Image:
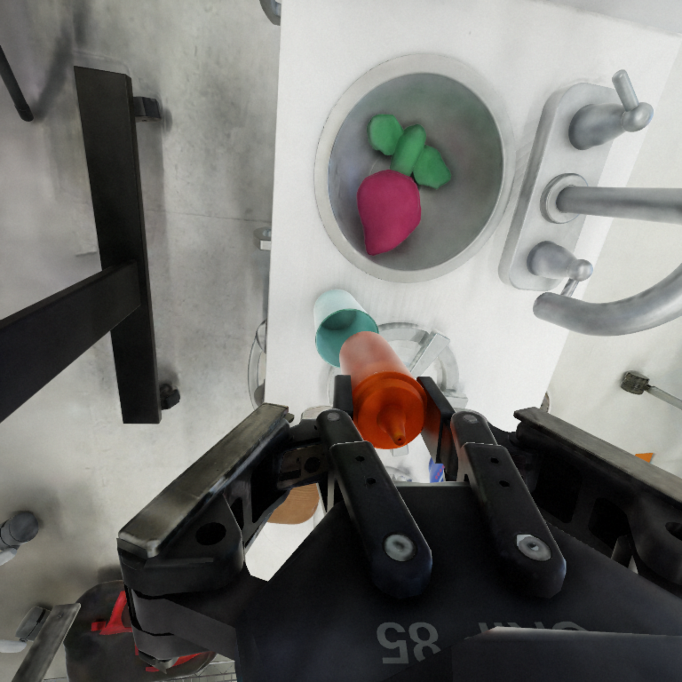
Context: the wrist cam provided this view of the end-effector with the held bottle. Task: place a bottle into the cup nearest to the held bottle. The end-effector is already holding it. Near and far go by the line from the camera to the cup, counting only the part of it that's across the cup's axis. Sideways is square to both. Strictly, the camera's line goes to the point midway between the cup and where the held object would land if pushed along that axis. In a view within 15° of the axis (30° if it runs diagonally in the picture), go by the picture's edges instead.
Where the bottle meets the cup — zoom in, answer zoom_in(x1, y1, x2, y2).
zoom_in(260, 280, 530, 550)
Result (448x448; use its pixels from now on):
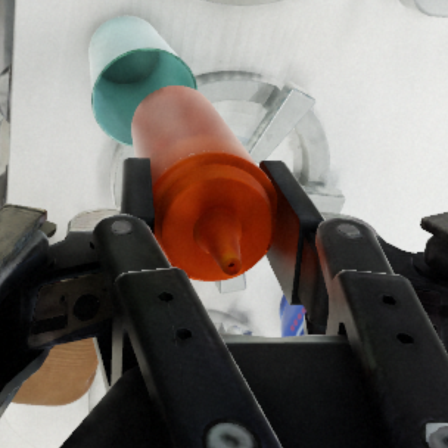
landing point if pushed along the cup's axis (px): (159, 95)

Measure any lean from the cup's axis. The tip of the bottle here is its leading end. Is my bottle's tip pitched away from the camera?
Yes.

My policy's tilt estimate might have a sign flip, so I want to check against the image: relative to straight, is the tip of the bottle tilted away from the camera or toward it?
The tip is tilted away from the camera.
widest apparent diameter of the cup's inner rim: 103 px
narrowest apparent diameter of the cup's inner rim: 93 px

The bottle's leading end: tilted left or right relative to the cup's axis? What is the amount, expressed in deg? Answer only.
1 degree right

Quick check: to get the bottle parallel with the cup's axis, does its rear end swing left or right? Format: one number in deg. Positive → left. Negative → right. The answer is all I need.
-1
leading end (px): (174, 127)
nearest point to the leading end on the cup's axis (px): (158, 132)
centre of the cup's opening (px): (145, 99)
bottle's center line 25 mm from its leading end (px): (182, 147)
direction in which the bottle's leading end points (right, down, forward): [-0.05, -0.23, 0.97]
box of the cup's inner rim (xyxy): [94, 50, 195, 145]
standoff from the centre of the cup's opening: 32 mm
